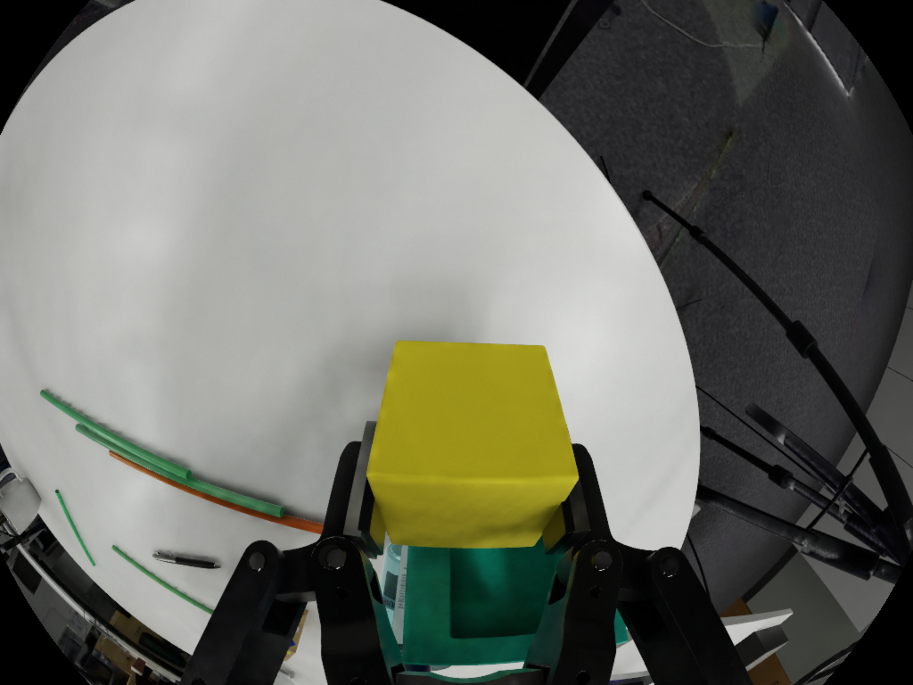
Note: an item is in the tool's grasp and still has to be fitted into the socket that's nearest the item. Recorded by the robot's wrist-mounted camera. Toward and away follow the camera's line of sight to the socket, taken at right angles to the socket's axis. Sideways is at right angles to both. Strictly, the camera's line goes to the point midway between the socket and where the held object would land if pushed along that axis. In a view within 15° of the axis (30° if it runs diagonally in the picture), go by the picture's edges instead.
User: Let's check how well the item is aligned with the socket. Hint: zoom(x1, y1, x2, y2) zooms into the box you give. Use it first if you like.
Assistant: zoom(270, 335, 620, 685)
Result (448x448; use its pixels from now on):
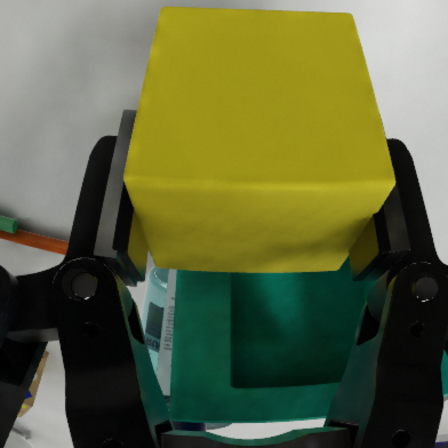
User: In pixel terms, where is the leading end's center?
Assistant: (247, 193)
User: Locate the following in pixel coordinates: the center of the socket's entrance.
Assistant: (314, 304)
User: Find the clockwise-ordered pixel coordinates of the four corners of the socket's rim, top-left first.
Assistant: (230, 232), (380, 226), (404, 372), (230, 388)
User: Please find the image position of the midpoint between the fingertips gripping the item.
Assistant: (253, 124)
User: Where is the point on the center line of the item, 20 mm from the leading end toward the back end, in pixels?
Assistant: (251, 157)
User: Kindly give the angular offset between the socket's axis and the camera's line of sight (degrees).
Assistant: 16.6
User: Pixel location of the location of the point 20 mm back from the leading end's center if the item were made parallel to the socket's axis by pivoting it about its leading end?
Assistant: (252, 159)
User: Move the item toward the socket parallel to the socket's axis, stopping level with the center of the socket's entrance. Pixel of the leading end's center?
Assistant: (244, 218)
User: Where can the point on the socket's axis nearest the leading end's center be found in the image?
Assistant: (327, 289)
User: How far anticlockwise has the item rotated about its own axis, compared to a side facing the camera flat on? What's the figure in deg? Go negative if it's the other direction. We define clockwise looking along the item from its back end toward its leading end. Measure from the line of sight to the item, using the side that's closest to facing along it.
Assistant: 5.3
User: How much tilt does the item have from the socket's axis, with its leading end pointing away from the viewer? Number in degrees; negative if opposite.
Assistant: -0.9
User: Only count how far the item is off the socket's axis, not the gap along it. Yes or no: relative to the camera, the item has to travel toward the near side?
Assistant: Yes
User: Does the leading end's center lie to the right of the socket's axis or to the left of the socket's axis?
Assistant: Left
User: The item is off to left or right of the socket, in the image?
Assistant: Left
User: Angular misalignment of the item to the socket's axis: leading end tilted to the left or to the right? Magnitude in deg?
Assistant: 0.5° right
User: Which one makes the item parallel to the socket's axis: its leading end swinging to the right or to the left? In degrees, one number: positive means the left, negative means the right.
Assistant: 0.5
